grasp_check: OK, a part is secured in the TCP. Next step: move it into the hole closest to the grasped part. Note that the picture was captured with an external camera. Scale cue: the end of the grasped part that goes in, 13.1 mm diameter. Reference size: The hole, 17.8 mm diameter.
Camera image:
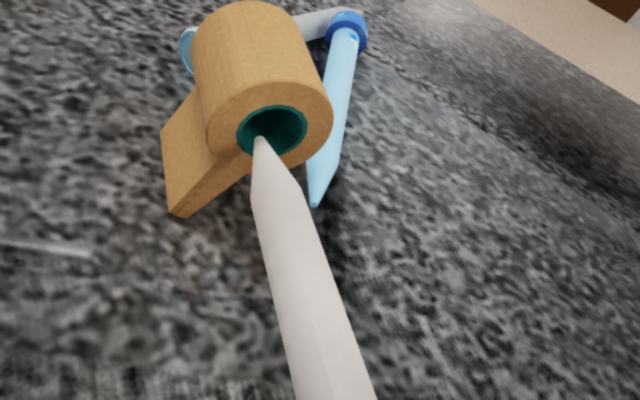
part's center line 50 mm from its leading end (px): (304, 291)
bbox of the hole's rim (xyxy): [240, 108, 302, 154]
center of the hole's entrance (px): (272, 132)

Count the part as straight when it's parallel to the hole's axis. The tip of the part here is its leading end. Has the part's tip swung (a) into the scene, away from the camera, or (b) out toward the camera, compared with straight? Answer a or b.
a

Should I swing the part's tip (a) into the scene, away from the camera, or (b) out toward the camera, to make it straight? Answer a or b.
b
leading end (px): (259, 139)
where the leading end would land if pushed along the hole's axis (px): (258, 135)

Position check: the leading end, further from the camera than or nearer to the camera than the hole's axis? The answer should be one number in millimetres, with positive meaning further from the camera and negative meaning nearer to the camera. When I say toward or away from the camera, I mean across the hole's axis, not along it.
-1
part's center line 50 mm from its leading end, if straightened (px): (304, 301)
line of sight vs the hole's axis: 47°
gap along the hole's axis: 2 mm
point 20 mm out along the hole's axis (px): (288, 187)
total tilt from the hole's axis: 5°
